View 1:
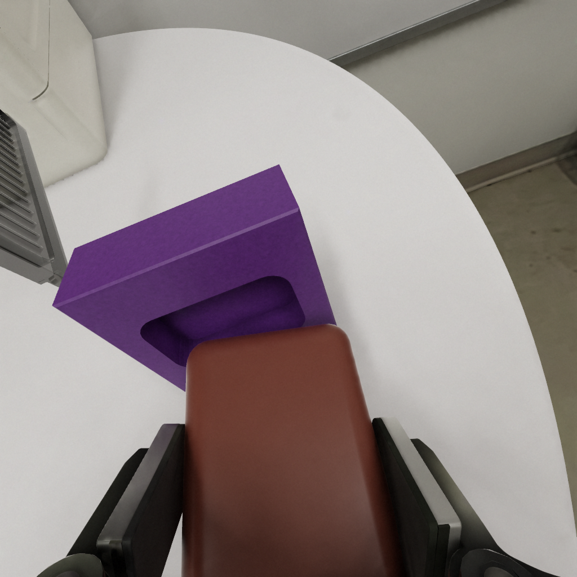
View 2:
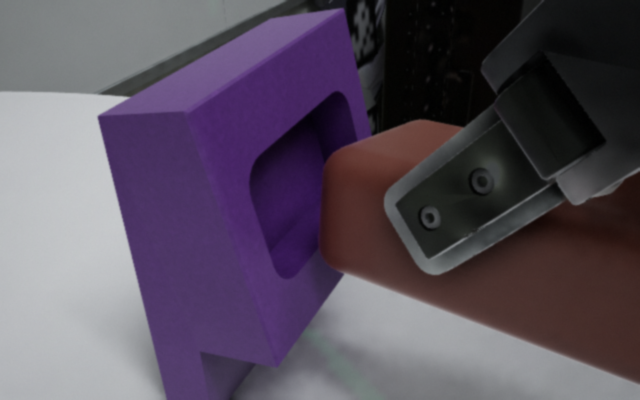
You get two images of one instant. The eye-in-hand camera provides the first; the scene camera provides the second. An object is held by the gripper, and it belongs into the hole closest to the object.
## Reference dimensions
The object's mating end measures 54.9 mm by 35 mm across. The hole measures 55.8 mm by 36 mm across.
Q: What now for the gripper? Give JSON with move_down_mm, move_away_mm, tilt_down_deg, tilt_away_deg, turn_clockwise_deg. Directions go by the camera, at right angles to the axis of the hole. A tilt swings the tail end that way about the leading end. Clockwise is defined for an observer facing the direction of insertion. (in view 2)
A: {"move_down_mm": -1.0, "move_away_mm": -14.4, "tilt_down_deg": -13, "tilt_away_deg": 2, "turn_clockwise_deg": -14}
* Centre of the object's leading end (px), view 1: (269,343)
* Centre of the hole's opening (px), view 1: (228,327)
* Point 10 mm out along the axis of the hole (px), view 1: (231,349)
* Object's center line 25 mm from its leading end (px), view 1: (277,413)
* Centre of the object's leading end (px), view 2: (362,184)
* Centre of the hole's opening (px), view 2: (315,179)
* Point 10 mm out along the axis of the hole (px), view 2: (346,180)
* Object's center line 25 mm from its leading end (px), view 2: (440,206)
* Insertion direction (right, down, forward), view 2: [-0.86, -0.03, 0.52]
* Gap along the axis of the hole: 8 mm
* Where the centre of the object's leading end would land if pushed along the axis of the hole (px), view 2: (340,183)
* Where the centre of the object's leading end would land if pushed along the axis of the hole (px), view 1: (265,326)
